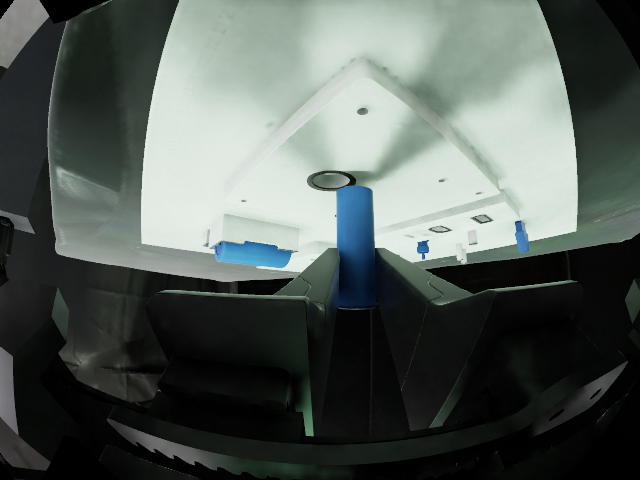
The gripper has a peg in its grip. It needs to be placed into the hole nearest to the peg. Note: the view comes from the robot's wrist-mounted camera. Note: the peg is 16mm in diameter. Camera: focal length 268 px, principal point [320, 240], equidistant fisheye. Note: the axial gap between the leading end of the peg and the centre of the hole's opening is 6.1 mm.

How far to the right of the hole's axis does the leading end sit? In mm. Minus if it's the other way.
10
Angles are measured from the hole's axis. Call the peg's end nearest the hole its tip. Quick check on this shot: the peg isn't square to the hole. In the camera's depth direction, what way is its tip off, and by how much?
Toward the camera, 5°
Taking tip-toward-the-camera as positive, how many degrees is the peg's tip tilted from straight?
5 degrees
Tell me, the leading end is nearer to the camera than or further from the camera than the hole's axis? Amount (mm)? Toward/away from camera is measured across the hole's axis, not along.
3 mm nearer
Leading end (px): [354, 191]
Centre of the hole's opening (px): [330, 181]
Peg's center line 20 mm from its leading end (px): [355, 236]
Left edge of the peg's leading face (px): [336, 191]
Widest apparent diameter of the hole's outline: 38 px
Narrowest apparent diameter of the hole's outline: 16 px
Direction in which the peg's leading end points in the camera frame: [0.00, -0.99, 0.15]
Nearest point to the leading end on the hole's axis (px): [331, 194]
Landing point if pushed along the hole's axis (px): [353, 178]
